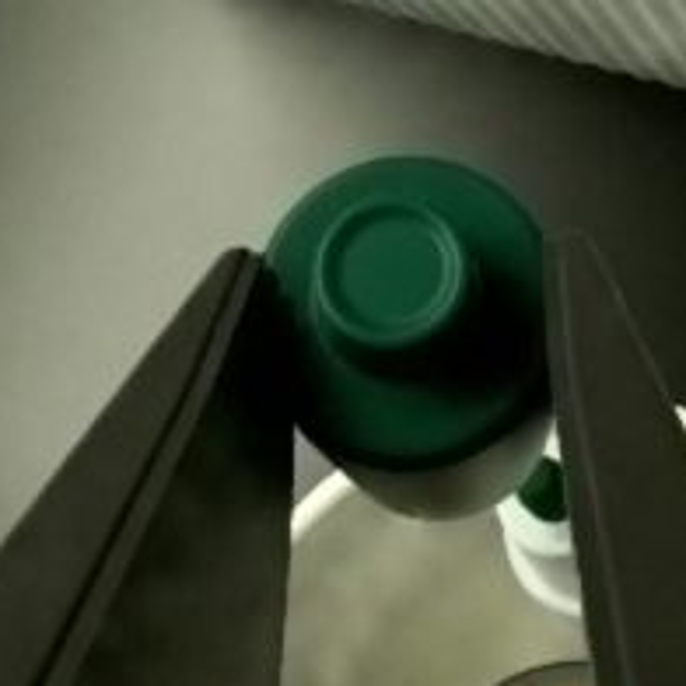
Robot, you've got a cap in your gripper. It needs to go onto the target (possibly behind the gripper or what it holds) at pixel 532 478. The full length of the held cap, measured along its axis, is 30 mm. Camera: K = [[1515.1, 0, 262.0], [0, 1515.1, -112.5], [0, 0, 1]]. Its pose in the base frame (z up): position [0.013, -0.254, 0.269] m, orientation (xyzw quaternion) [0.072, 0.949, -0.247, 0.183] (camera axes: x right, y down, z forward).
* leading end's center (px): (438, 401)
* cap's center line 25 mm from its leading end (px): (395, 287)
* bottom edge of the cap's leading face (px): (443, 524)
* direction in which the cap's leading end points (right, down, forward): [0.20, 0.55, 0.81]
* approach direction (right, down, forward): [0.38, 0.44, 0.81]
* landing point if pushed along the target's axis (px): (538, 459)
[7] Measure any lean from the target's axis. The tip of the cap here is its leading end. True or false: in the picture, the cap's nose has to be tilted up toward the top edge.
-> True
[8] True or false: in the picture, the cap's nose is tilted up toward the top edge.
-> False
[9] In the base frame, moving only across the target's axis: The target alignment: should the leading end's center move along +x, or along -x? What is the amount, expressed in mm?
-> +x, 0.7 mm
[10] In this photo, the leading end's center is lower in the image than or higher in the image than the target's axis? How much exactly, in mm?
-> higher, 1.5 mm
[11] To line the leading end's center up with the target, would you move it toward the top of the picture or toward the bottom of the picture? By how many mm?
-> down, 1.5 mm
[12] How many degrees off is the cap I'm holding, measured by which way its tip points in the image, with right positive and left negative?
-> -11°
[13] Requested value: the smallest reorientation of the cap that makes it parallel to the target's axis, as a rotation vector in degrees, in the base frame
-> [-5, 11, 0]
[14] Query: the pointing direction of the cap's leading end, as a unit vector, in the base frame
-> [0.20, 0.09, -0.98]
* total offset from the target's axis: 1.7 mm
